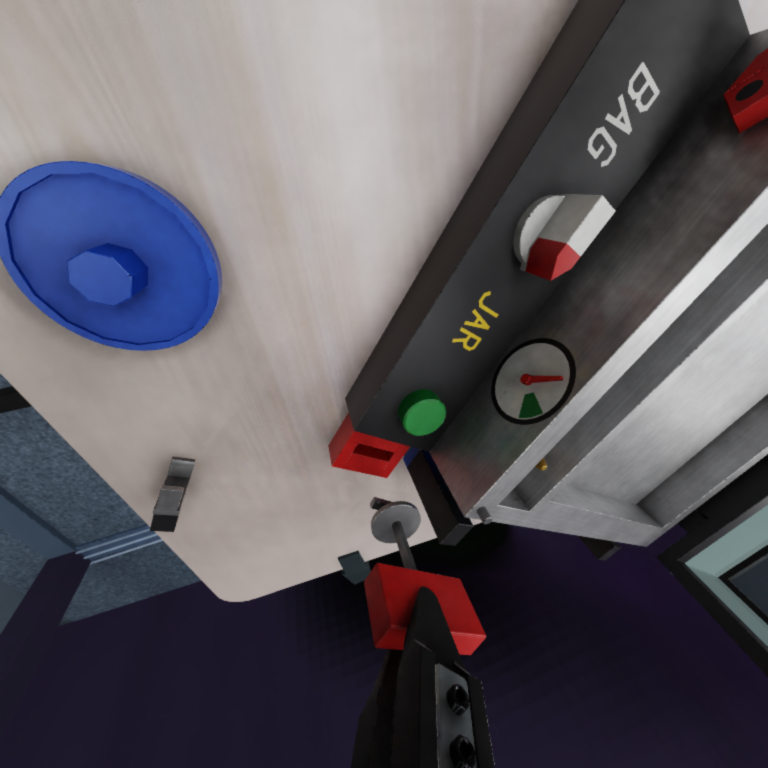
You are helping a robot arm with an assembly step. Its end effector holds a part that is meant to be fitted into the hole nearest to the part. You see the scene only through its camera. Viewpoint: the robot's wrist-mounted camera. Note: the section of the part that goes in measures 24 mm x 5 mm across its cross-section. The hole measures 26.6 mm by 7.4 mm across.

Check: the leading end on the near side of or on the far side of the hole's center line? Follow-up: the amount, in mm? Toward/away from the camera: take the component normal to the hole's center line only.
6.1 mm to the far side

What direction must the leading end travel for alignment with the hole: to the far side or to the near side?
near side

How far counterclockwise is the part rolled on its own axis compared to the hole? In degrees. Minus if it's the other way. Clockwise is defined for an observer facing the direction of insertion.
-1

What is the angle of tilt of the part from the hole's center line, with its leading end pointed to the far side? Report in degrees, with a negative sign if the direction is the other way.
+10

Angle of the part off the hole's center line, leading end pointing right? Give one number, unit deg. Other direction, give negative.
0

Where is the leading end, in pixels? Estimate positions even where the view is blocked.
(389,503)

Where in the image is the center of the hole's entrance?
(374,453)

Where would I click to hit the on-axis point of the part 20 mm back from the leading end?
(399,532)

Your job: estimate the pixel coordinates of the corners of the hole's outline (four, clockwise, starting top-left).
(358,443), (394,453), (388,461), (352,452)

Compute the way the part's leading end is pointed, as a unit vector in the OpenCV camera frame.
[-0.22, -0.38, 0.90]

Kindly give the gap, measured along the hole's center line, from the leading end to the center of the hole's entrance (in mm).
33.6

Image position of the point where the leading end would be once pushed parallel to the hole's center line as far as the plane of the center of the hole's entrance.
(375,459)
